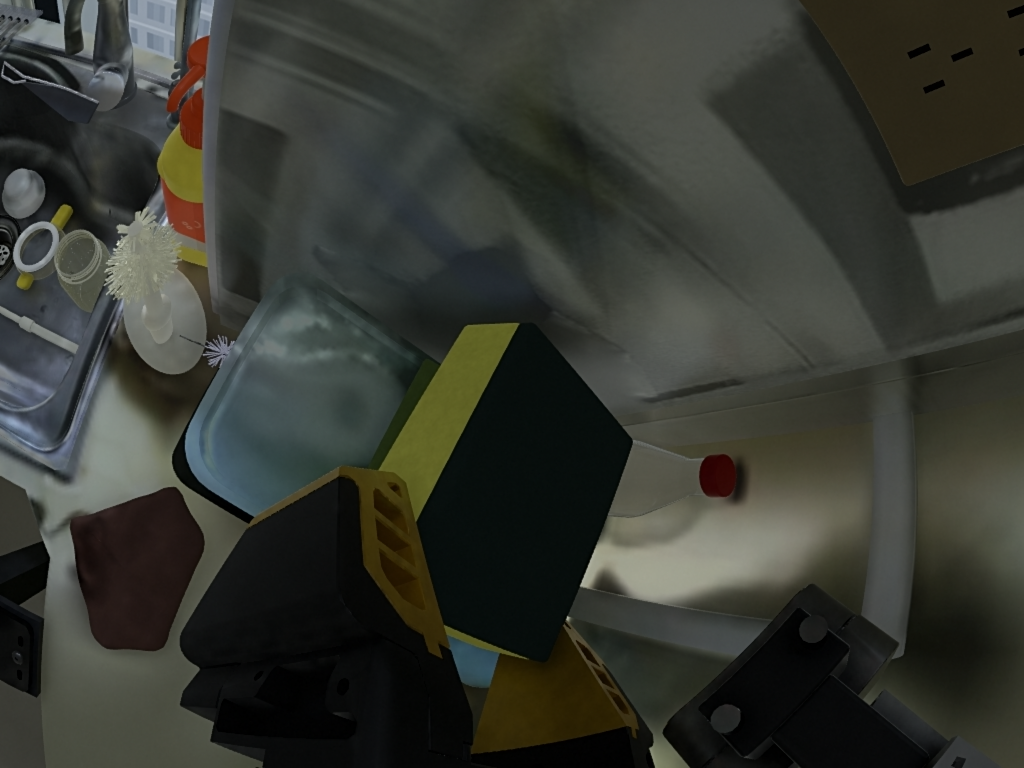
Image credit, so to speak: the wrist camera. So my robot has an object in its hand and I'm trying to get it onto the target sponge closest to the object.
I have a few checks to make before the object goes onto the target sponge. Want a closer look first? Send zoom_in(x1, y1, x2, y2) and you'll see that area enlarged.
zoom_in(160, 120, 750, 710)
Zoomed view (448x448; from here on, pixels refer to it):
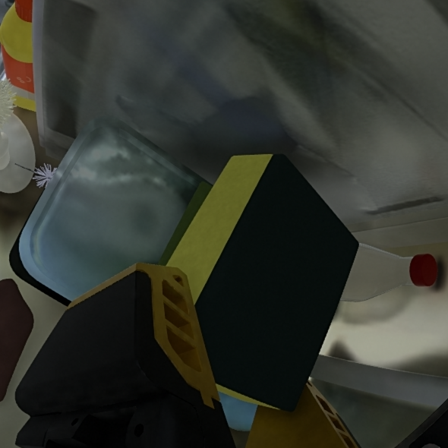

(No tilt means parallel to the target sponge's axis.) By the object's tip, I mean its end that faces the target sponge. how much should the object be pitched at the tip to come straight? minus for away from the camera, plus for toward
-14°

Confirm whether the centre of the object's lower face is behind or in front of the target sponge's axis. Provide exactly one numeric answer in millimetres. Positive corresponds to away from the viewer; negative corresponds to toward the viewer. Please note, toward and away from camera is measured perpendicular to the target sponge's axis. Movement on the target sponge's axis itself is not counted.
-11.0

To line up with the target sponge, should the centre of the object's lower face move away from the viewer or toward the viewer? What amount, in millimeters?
11.0 mm away

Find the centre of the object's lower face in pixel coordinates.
(243, 282)

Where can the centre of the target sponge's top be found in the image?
(219, 280)

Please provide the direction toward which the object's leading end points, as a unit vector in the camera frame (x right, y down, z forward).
[-0.74, 0.13, 0.66]

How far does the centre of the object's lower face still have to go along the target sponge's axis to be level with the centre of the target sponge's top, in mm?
48.6 mm

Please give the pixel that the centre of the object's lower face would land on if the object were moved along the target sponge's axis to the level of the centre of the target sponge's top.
(203, 279)
